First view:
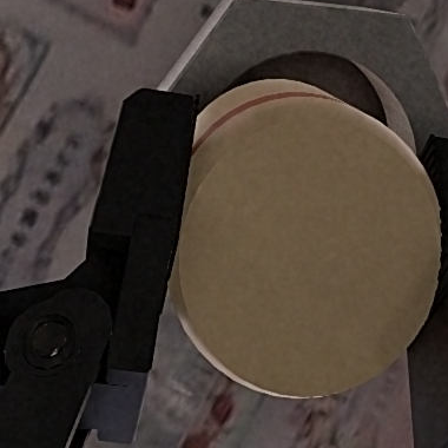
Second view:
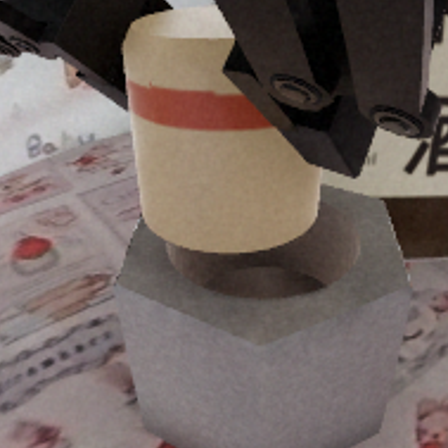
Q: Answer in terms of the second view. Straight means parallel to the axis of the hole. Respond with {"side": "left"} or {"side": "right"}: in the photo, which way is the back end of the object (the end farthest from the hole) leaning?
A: {"side": "right"}

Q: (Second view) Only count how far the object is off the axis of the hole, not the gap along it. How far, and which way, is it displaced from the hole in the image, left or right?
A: 6 mm left

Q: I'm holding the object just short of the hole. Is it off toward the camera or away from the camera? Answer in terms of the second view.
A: It's off away from the camera.

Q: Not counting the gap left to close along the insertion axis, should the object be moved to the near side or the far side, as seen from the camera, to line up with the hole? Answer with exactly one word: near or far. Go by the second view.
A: near

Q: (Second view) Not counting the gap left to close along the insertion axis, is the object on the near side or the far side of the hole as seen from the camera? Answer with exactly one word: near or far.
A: far
